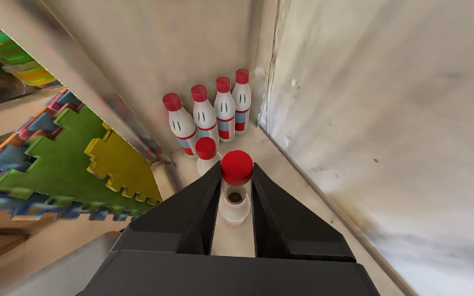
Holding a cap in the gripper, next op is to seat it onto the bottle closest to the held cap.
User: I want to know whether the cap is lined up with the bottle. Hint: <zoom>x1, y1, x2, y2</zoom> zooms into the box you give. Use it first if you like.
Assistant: <zoom>180, 130, 280, 230</zoom>
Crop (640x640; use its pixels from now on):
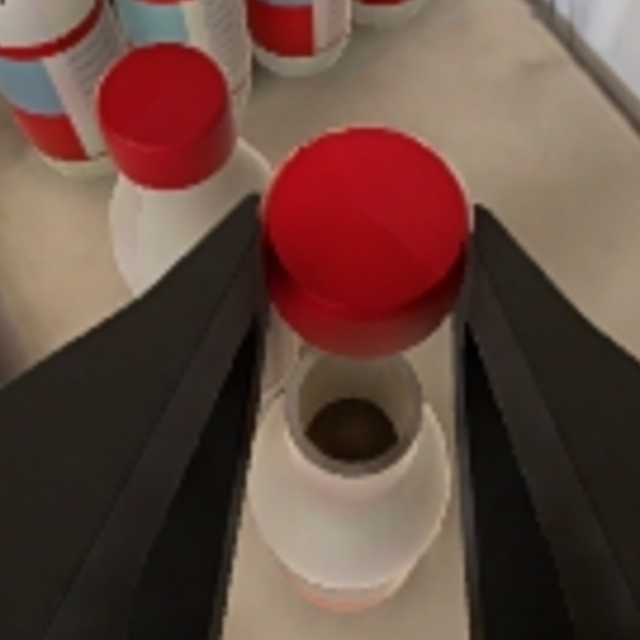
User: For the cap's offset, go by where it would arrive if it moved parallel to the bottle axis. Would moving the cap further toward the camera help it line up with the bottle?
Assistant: Yes
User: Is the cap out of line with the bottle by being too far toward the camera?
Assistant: No
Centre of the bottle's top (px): [353, 403]
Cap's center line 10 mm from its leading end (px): [366, 228]
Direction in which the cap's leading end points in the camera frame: [-0.03, 0.51, 0.86]
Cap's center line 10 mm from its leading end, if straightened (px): [366, 227]
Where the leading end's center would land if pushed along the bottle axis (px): [358, 342]
